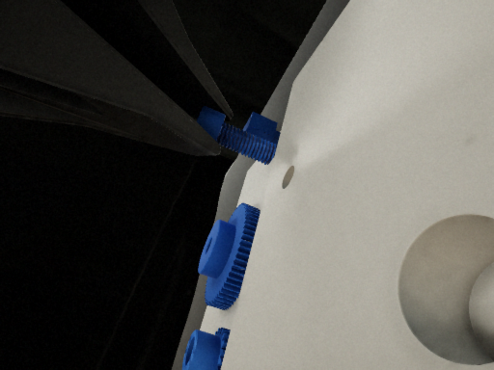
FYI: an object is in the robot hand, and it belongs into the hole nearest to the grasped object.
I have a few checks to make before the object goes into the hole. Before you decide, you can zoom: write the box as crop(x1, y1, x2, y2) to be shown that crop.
crop(170, 90, 350, 270)
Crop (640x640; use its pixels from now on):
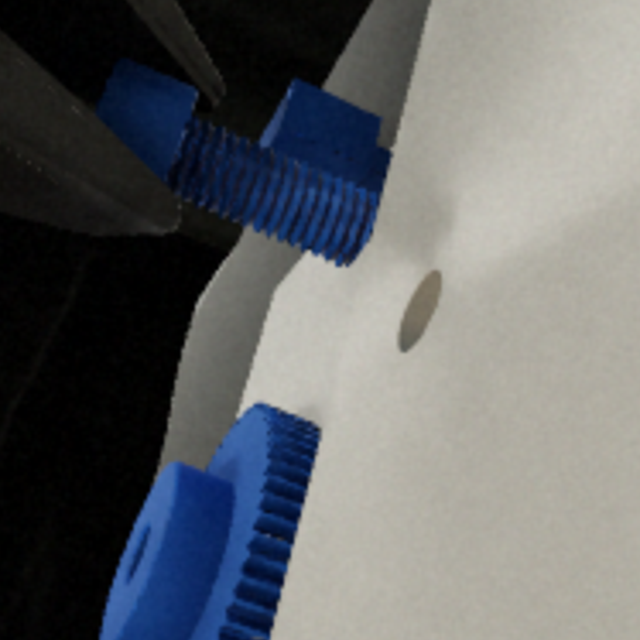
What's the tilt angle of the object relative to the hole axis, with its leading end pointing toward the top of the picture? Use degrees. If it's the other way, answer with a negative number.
+1
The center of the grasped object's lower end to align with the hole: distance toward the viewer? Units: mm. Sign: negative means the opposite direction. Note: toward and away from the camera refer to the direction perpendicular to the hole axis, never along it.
-0.3
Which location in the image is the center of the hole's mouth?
[418, 310]
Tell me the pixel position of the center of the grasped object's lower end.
[360, 231]
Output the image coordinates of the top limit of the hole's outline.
[436, 270]
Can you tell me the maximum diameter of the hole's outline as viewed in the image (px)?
87
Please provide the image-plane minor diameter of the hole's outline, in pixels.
27
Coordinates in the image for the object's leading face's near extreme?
[369, 234]
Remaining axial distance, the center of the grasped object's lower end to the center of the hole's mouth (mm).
9.0 mm
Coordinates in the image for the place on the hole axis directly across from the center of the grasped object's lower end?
[339, 276]
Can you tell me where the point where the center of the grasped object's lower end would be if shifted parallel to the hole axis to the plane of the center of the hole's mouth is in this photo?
[439, 266]
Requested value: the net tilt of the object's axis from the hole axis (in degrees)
1
